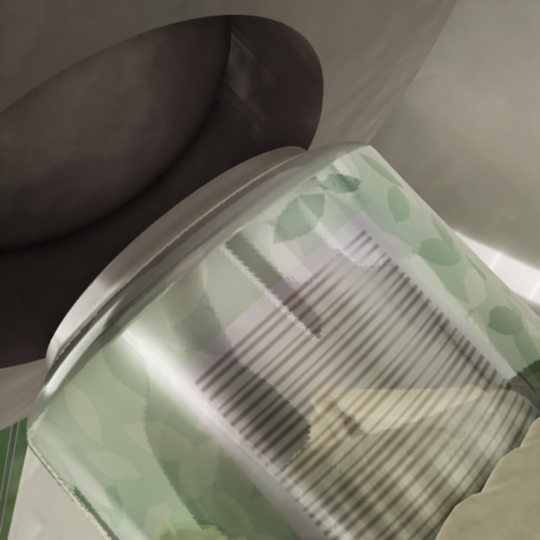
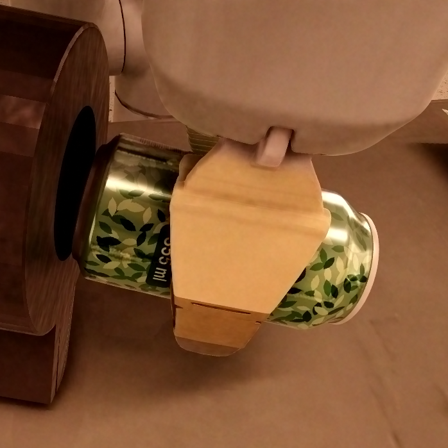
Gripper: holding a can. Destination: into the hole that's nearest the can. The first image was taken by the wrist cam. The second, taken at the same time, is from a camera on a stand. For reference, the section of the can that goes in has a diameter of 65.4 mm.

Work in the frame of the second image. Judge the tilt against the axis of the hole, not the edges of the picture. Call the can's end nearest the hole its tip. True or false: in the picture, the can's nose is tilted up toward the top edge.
True
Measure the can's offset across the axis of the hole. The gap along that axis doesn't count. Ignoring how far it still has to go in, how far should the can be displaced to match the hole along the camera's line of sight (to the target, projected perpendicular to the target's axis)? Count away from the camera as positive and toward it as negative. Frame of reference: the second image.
-2 mm
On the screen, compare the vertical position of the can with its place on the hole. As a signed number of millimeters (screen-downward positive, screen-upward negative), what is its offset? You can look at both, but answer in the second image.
+6 mm
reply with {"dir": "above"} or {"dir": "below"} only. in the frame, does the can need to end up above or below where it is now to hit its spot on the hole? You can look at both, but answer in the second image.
{"dir": "above"}
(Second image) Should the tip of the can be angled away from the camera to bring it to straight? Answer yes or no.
yes
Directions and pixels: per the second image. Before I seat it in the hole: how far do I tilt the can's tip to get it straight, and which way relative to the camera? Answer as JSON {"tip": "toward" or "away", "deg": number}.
{"tip": "away", "deg": 4}
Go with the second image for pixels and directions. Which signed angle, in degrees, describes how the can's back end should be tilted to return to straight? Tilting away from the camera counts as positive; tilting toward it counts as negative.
-4°
